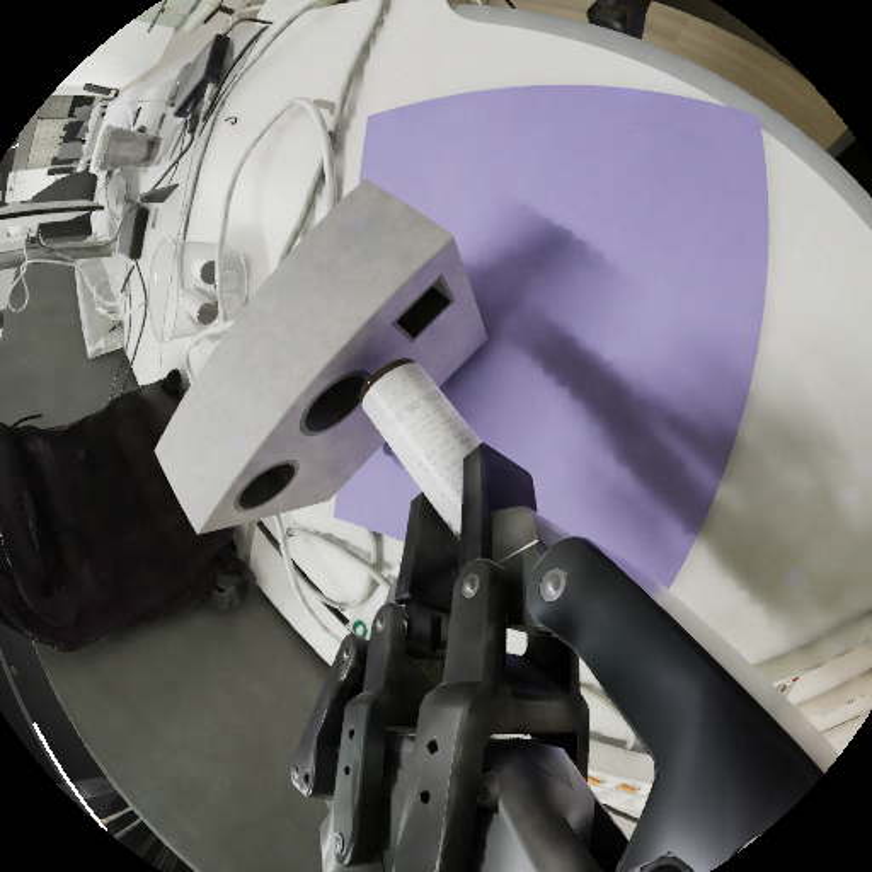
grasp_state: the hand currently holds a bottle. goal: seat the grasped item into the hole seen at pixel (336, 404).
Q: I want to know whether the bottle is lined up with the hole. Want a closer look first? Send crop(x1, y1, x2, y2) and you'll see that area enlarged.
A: crop(260, 250, 560, 550)
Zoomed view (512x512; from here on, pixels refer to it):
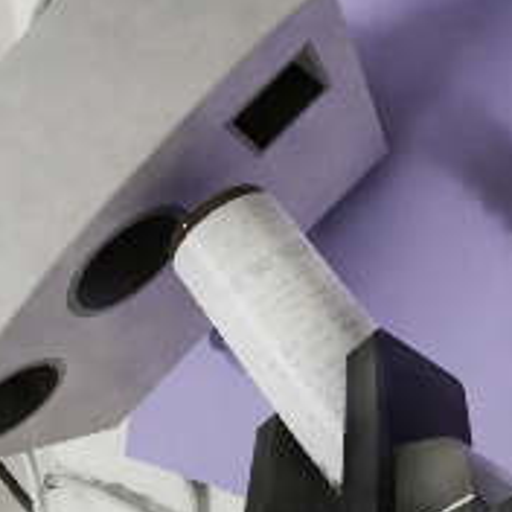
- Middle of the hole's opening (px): (130, 263)
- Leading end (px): (214, 221)
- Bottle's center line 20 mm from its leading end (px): (273, 298)
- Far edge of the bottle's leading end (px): (226, 240)
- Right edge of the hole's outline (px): (179, 218)
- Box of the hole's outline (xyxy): [75, 213, 182, 309]
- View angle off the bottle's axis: 65 degrees
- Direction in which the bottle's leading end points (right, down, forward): [-0.59, -0.77, 0.22]
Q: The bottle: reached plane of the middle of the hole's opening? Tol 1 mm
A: No
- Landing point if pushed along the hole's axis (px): (187, 192)
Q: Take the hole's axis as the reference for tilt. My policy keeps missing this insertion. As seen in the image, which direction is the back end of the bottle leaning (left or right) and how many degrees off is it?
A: Left, 6 degrees
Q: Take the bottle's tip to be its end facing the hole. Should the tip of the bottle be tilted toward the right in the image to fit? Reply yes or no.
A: no
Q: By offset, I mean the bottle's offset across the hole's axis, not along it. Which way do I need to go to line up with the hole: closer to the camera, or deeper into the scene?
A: Deeper into the scene.
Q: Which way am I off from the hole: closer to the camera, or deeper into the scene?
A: Closer to the camera.
